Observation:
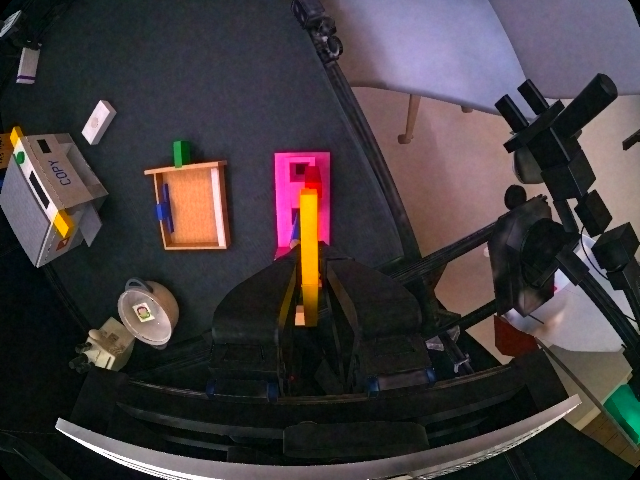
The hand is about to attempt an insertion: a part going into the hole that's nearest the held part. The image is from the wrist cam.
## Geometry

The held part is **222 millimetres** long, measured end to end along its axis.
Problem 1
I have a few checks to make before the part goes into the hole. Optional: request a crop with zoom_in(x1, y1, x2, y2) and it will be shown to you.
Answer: zoom_in(270, 130, 370, 230)
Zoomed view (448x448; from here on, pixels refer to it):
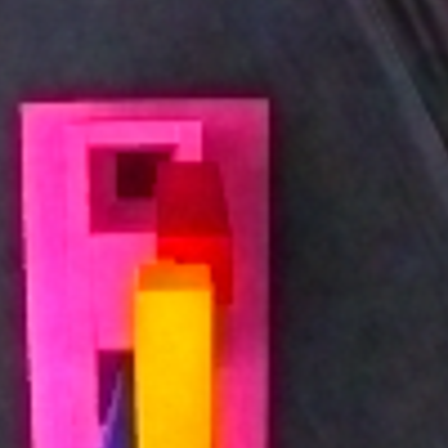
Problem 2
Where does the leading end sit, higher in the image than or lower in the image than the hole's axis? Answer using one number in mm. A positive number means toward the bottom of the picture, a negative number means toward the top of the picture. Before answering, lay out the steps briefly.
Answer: Leading end at [187, 191], hole at [133, 190]
Gap along the axis ≈ 2.9 mm
Pushed straight in, it lands at [187, 191]
Its miss has a component of 1.3 px toward the bottom of the picture
Scale that way ≈ 4.02 px/mm
Offset = 1.3 / 4.02 = 0.3 mm
=> 0.3
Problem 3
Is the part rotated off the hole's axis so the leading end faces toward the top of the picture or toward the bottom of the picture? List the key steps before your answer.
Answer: Leading end at [187, 191]
50 mm back along its center line: [192, 255]
If it were straight, that would be at [188, 211]
The difference has a component of 45.0 px toward the bottom of the picture
At about 4.84 px/mm, that's 45.0 / 4.84 = 9.3 mm
Its tail end leans asin(9.3 / 50) = 11° that way, so its leading end points toward the top of the picture
=> Up
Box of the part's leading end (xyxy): [156, 162, 218, 221]
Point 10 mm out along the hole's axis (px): [131, 193]
